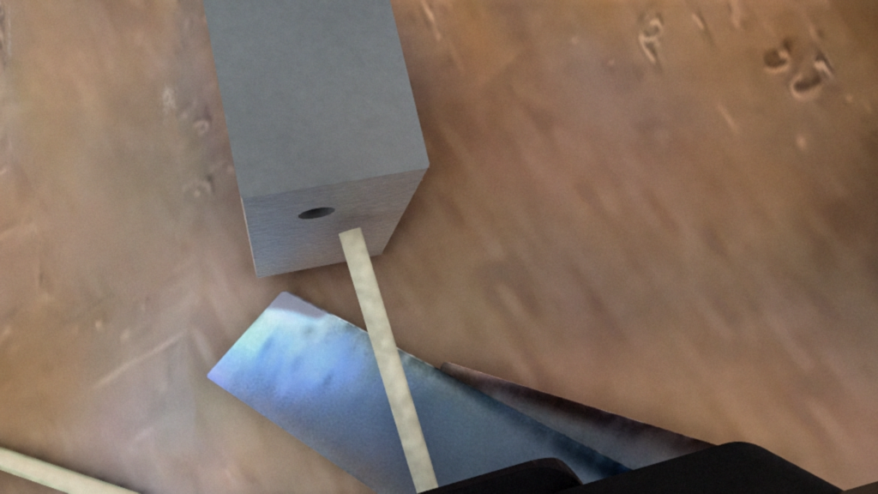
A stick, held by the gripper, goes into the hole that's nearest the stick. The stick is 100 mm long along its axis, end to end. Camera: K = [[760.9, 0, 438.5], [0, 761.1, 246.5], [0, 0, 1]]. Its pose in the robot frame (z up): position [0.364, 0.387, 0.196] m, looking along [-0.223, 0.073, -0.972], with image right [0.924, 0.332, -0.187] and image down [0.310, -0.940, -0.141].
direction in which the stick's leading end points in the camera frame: [-0.29, -0.96, 0.00]
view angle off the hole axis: 75°
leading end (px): [349, 230]
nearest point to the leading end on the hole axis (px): [319, 225]
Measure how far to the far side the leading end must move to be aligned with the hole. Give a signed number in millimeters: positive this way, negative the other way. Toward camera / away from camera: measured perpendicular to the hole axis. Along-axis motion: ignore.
-9.9
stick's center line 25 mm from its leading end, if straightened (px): [375, 348]
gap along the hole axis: 2.4 mm
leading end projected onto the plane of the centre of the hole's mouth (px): [347, 219]
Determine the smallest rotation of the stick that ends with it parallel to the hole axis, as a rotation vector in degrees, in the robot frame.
[-9, -6, -2]
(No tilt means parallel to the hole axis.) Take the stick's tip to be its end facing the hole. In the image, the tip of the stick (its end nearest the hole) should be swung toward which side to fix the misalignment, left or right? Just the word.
right
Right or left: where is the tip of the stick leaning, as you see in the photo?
left
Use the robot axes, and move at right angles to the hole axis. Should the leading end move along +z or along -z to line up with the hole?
+z
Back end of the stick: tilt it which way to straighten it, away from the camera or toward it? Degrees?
Toward the camera, 10°
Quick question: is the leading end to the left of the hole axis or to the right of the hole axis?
right
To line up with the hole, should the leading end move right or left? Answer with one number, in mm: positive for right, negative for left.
-5.7
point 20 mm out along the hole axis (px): [337, 313]
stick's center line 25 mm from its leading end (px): [384, 345]
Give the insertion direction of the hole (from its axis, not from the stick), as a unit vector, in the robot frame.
[-0.55, 0.84, 0.00]
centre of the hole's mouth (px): [316, 213]
